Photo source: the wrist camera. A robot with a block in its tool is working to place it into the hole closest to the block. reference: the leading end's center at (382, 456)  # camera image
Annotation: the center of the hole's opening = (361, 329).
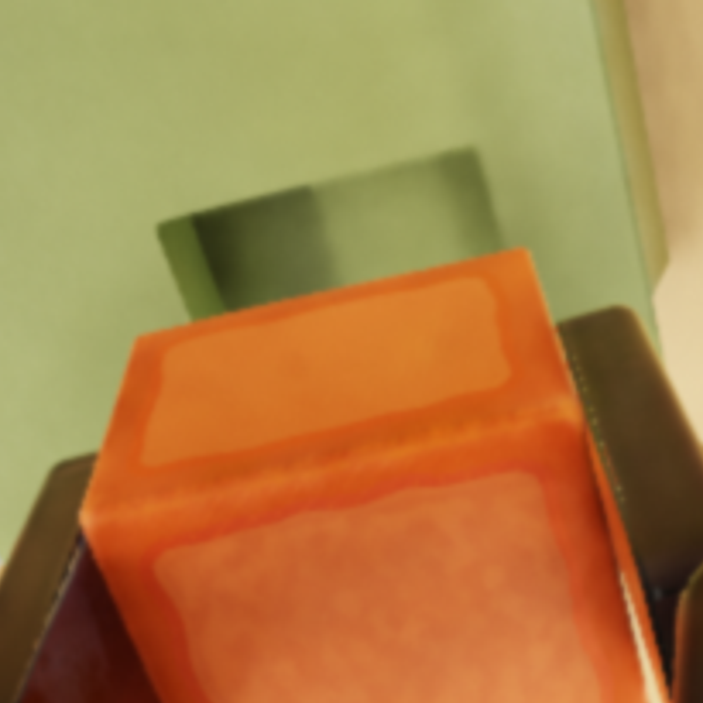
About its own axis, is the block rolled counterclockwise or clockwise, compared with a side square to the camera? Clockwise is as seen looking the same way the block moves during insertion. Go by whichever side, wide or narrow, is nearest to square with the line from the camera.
Counterclockwise
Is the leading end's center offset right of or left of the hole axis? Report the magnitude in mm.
2.2 mm right
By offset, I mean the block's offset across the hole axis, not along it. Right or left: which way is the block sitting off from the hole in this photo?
right
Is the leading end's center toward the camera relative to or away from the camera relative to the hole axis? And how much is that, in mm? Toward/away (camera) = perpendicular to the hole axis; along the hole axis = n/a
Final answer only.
3.1 mm toward
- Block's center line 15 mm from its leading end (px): (385, 548)
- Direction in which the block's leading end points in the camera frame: [-0.07, -0.48, 0.87]
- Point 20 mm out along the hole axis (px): (360, 410)
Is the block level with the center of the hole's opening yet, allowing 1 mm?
No
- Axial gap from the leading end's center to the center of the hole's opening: 34.2 mm
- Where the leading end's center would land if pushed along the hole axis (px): (378, 306)
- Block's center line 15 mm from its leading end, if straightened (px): (384, 548)
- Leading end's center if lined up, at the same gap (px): (360, 483)
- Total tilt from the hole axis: 1°
